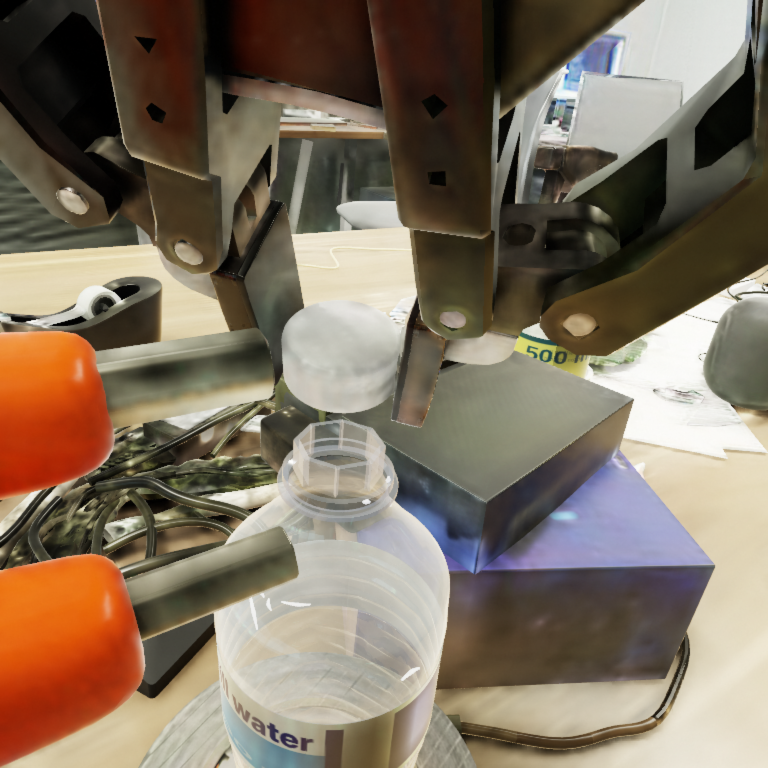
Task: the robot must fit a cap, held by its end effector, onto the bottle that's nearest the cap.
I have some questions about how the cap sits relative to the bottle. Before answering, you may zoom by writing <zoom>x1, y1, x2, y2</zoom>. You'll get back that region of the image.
<zoom>220, 290, 480, 550</zoom>
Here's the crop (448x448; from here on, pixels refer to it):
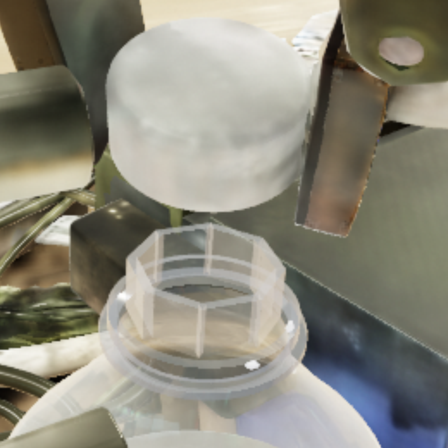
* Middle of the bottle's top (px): (206,263)
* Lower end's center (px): (209,139)
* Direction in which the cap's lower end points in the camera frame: [-0.11, 0.72, 0.68]
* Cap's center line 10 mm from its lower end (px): (214,80)

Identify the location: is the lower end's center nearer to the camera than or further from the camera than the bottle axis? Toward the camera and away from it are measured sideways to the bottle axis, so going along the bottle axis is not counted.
Further

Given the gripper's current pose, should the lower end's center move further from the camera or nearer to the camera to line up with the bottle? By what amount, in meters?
Nearer, 0.0028 m
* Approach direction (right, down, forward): [-0.09, 0.89, 0.46]

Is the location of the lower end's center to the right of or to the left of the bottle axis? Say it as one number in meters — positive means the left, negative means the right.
0.0007

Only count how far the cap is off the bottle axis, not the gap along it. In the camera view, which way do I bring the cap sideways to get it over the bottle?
To the right
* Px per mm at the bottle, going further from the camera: 4.0
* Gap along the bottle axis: 0.0177 m
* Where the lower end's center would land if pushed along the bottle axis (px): (202,252)

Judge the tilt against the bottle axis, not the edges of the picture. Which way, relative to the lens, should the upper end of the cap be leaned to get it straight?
Away from the lens
